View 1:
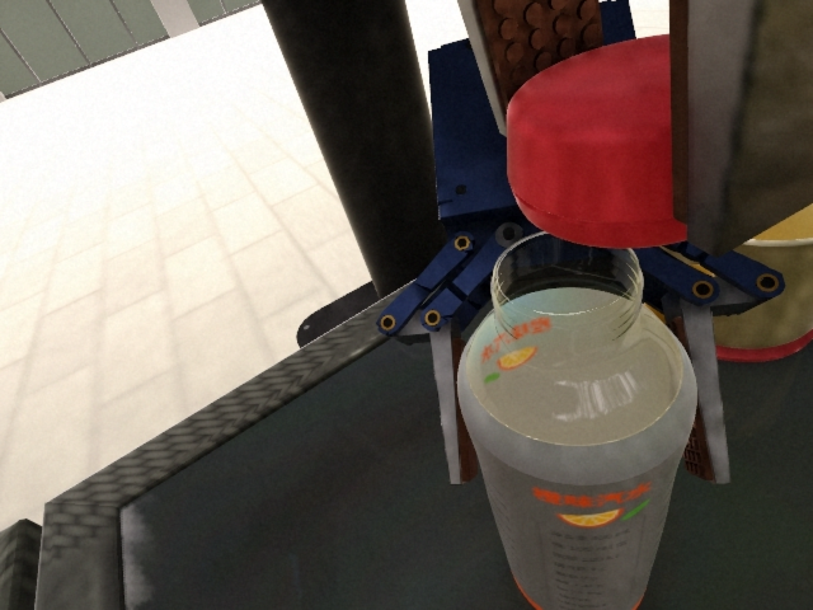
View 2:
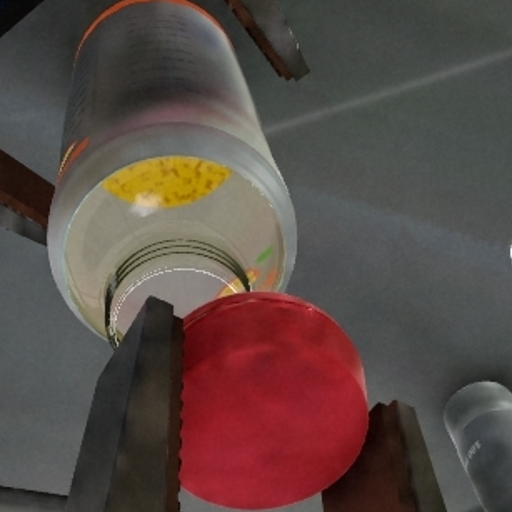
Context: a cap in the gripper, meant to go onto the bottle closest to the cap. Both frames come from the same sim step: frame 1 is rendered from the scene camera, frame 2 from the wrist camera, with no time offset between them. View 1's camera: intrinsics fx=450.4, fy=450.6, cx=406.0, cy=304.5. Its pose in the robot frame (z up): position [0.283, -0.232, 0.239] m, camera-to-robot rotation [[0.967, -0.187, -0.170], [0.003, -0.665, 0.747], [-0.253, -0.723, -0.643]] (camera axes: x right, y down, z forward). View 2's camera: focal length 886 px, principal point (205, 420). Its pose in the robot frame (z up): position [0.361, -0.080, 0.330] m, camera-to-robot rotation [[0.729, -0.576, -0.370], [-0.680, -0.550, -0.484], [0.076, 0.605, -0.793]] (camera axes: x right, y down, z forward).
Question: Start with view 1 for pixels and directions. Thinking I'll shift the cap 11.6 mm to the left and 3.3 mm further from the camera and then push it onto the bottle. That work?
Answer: Yes. It's already straight, so go ahead.
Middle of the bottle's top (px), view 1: (562, 267)
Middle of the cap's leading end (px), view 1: (629, 185)
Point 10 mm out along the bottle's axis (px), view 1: (560, 228)
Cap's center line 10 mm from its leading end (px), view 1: (632, 128)
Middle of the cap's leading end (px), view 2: (251, 374)
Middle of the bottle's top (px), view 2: (181, 329)
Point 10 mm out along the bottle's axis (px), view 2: (184, 356)
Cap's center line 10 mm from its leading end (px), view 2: (257, 407)
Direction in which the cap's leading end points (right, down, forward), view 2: [-0.06, -0.62, 0.78]
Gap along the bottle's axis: 20.5 mm
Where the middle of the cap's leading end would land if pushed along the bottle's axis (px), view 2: (239, 318)
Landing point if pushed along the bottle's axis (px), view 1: (622, 276)
